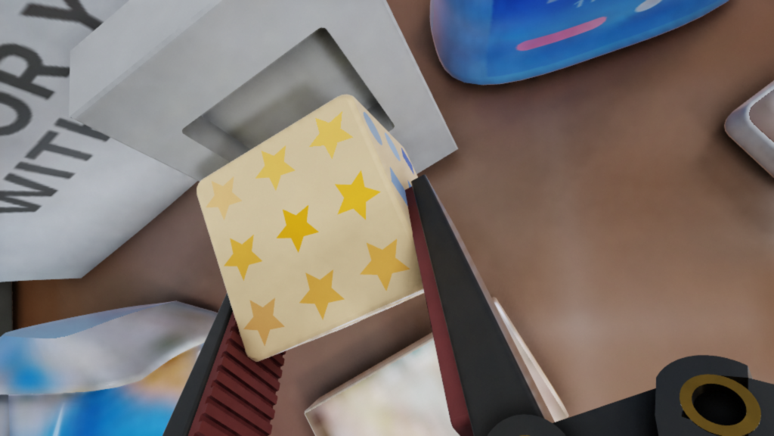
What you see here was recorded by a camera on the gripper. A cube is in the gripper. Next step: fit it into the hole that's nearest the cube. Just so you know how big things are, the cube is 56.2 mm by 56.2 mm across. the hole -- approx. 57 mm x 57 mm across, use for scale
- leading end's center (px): (312, 162)
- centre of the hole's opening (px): (301, 129)
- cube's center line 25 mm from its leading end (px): (338, 225)
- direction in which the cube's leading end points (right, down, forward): [-0.39, -0.89, 0.23]
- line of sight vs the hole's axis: 46°
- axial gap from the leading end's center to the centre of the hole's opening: 15.5 mm
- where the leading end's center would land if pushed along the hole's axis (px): (301, 131)
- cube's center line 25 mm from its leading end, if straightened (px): (334, 219)
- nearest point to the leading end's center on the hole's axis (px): (313, 159)
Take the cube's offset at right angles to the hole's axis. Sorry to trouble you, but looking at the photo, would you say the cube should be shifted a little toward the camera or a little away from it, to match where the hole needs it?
toward
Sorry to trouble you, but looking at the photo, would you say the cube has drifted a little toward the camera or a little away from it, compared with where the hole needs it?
away
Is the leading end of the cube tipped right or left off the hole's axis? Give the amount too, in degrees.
left, 1°
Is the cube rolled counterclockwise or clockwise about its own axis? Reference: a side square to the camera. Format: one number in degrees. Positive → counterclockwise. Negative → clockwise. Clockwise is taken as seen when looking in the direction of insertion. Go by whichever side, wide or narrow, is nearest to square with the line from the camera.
+22
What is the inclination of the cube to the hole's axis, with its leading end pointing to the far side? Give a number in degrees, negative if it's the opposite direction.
-14
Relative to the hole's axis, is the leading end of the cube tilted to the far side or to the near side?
near side
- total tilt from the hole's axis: 14°
